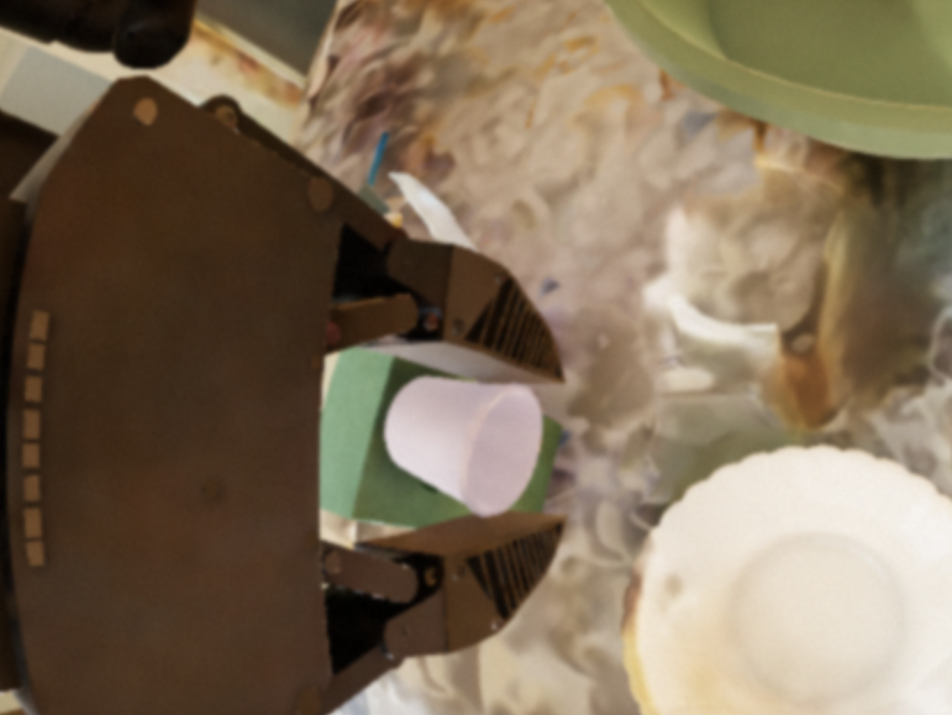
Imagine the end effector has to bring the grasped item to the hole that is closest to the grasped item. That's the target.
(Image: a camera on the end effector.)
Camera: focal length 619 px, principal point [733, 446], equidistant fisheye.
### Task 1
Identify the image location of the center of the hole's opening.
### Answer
[444, 441]
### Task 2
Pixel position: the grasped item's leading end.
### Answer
[414, 421]
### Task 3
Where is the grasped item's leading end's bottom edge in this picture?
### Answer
[402, 466]
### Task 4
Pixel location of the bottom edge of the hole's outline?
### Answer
[434, 492]
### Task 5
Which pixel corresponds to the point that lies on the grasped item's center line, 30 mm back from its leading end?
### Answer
[486, 445]
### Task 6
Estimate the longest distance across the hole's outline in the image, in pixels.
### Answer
104 px
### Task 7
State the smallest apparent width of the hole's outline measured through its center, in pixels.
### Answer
61 px
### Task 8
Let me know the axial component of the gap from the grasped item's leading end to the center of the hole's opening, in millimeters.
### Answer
5 mm
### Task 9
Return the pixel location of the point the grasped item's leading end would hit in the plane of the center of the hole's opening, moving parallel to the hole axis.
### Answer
[402, 419]
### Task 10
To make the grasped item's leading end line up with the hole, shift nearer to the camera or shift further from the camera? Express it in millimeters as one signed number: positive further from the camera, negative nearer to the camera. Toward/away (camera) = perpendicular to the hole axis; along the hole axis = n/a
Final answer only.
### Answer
+26
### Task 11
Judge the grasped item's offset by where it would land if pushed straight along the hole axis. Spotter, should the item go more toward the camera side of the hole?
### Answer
No
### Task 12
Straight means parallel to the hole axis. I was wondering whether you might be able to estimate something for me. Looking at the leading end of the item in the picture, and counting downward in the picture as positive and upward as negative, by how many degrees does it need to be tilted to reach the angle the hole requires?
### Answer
+4.7°
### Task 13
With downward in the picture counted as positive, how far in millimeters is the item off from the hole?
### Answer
-4 mm
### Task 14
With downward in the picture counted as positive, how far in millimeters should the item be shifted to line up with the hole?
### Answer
+4 mm
